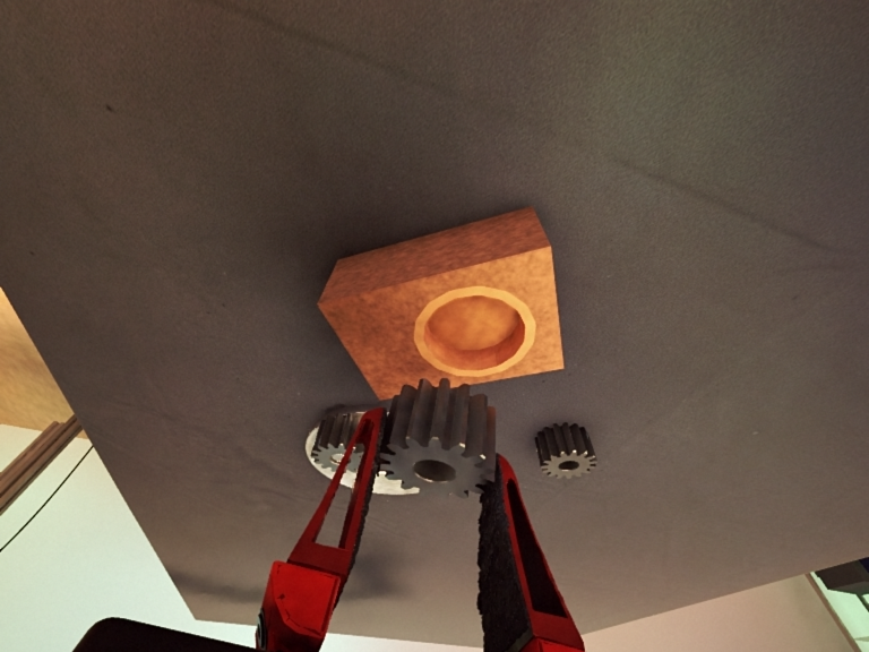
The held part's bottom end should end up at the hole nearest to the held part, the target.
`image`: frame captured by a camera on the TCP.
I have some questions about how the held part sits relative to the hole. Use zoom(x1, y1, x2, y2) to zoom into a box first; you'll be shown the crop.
zoom(300, 250, 610, 560)
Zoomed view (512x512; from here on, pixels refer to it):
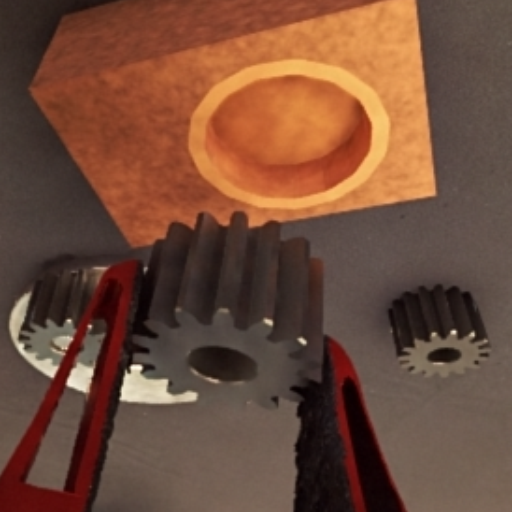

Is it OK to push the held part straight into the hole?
No. Tilt the held part's back end 6.5° to the right, pivoting on its leading end. Move the held part 14 mm to the right and 7 mm toward the viewer. Then guide it straight in.
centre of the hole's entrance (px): [287, 142]
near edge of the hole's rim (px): [288, 74]
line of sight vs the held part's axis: 54.3°
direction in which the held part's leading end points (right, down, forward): [0.15, -0.64, 0.76]
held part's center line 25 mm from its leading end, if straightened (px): [235, 365]
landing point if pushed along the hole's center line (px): [238, 161]
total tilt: 6.6°
